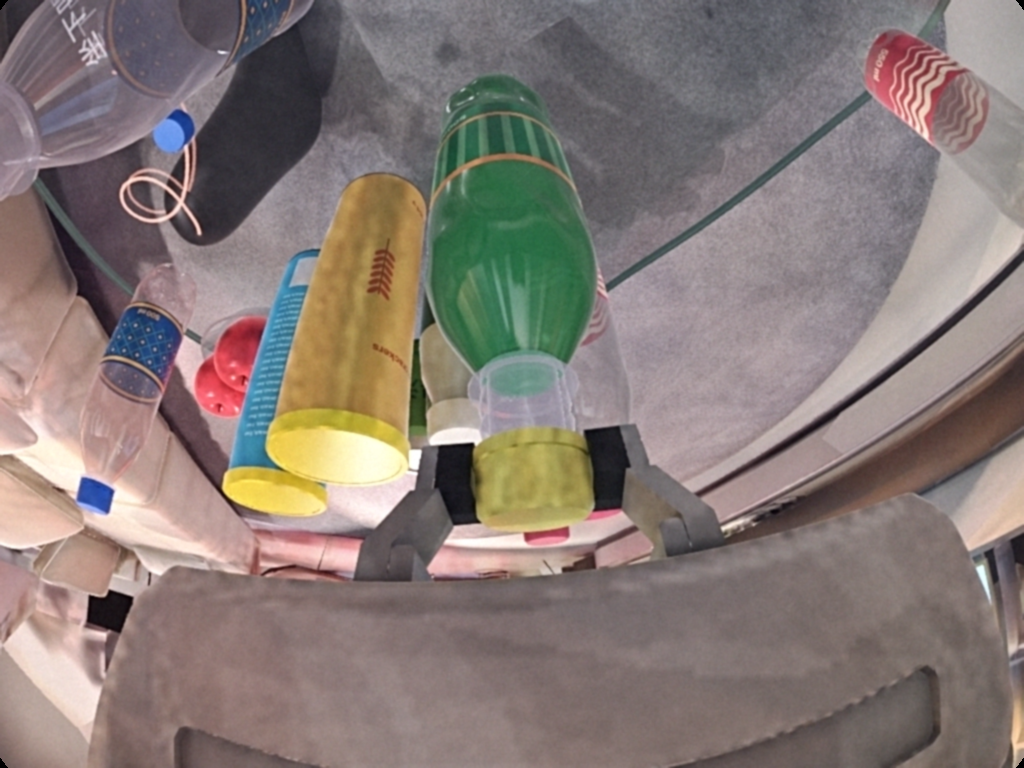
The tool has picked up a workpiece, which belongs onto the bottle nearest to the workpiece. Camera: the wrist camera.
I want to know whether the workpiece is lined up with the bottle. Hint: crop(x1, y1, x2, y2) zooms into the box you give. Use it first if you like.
crop(410, 350, 610, 550)
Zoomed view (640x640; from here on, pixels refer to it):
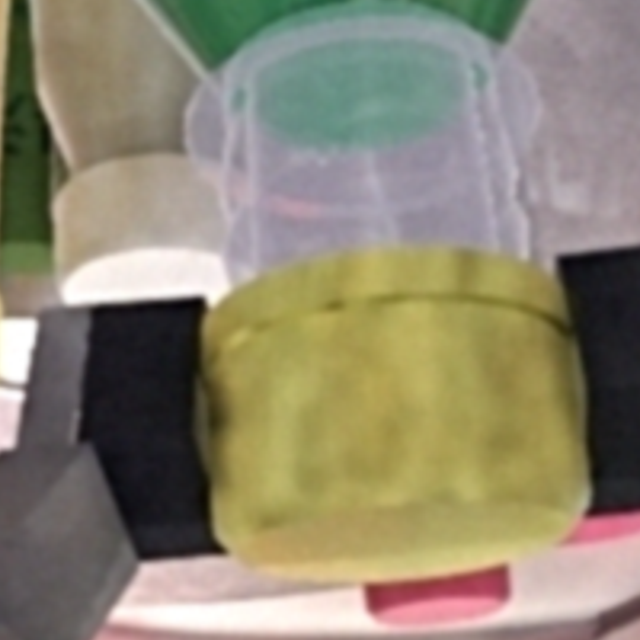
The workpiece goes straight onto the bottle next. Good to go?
Yes. It's lined up and straight, so slide it straight on.
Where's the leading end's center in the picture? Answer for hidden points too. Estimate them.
[385, 324]
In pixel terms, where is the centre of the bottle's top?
[380, 301]
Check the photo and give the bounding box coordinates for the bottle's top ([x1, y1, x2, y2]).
[233, 234, 525, 358]
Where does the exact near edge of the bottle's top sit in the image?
[374, 235]
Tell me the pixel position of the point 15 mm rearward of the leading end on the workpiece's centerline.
[400, 494]
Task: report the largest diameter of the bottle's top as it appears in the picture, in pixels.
293 px
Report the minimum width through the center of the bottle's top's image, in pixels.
121 px
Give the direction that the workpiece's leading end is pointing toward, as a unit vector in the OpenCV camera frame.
[-0.07, -0.85, 0.52]
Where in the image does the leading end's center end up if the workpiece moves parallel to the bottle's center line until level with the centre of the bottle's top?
[382, 294]
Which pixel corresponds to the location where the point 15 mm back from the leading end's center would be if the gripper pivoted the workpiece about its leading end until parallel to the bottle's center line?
[401, 493]
